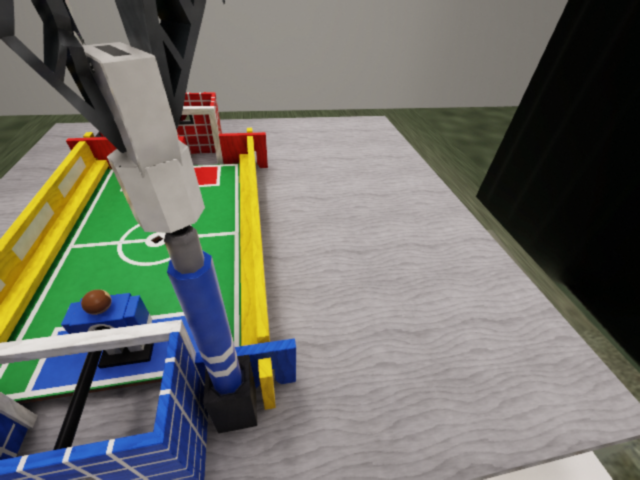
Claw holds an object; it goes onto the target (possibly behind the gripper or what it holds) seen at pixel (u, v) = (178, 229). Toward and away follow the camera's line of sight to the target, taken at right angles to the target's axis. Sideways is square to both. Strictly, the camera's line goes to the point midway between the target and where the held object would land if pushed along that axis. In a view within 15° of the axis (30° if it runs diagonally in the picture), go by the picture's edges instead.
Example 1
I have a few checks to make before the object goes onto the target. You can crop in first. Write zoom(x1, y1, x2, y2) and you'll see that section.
zoom(70, 80, 270, 280)
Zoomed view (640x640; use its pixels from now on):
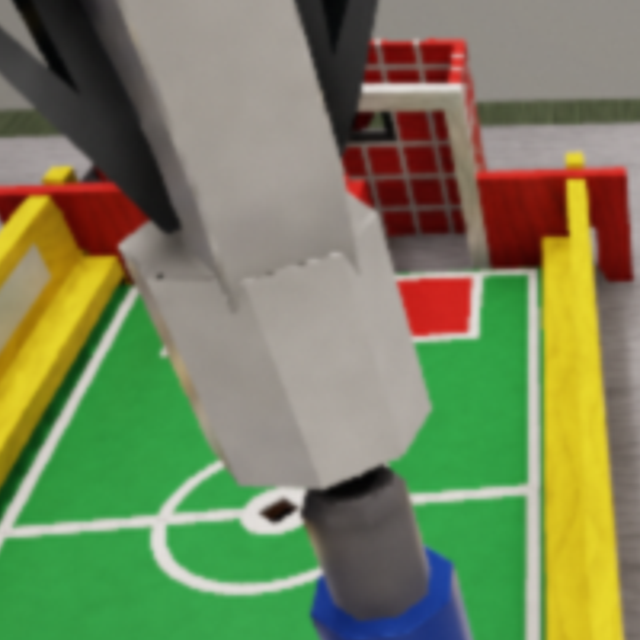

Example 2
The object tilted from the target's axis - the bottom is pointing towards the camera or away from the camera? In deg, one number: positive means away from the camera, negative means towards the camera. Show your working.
If it were straight, the object would be seen about 55° from end-on
It's seen about 58° from end-on
Its back end leans 58 - 55 = 3° away from the camera, so its bottom points towards the camera
So: -3

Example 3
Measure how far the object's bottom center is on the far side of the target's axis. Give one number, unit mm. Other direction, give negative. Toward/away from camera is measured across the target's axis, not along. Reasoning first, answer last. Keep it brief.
Bottom at [325, 430], target at [348, 478]
Gap along the axis ≈ 2.4 mm
Pushed straight on, it lands at [332, 452]
Its miss has a component of 29.2 px away from the camera
Scale that way ≈ 7.33 px/mm
Offset = 29.2 / 7.33 = 4.0 mm
So: +4.0

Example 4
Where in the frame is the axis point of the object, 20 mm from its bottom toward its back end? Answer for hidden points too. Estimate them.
[240, 198]

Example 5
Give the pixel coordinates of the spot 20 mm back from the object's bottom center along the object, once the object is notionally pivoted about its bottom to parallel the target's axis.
[249, 205]

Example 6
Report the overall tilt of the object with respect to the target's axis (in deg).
4
